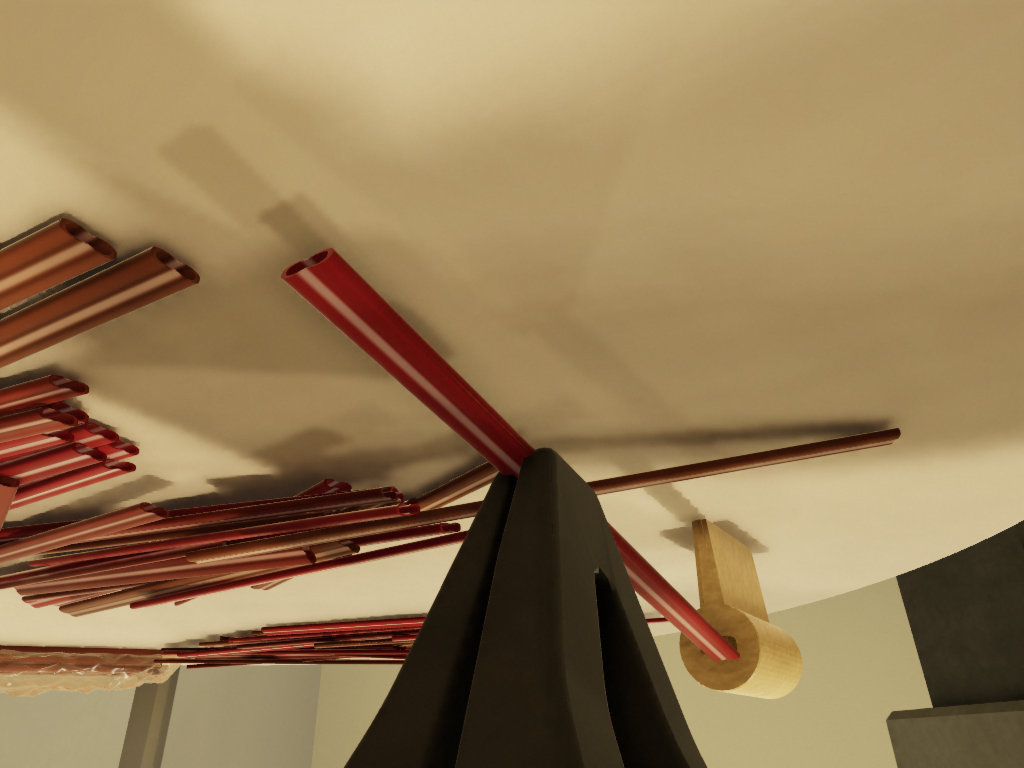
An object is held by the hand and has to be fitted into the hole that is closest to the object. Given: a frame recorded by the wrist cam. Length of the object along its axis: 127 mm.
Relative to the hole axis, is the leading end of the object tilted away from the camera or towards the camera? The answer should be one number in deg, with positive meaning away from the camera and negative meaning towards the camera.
0.5

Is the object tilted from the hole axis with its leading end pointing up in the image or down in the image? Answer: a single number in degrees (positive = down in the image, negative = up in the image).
10.1

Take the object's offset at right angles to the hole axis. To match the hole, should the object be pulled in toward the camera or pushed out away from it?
Pushed out

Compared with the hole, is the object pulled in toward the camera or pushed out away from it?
Pulled in

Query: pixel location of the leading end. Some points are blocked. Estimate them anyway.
[725, 656]

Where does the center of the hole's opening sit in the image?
[718, 646]

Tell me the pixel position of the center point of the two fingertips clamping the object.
[546, 479]

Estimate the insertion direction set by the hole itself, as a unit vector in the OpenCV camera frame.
[0.56, 0.38, 0.73]

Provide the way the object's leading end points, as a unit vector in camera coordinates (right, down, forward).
[0.50, 0.54, 0.68]

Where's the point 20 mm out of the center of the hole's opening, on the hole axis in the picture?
[684, 636]

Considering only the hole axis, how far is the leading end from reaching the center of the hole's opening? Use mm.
4.3 mm

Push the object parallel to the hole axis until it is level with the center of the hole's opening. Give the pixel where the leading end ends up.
[732, 657]

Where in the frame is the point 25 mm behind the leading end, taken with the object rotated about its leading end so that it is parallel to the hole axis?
[681, 643]
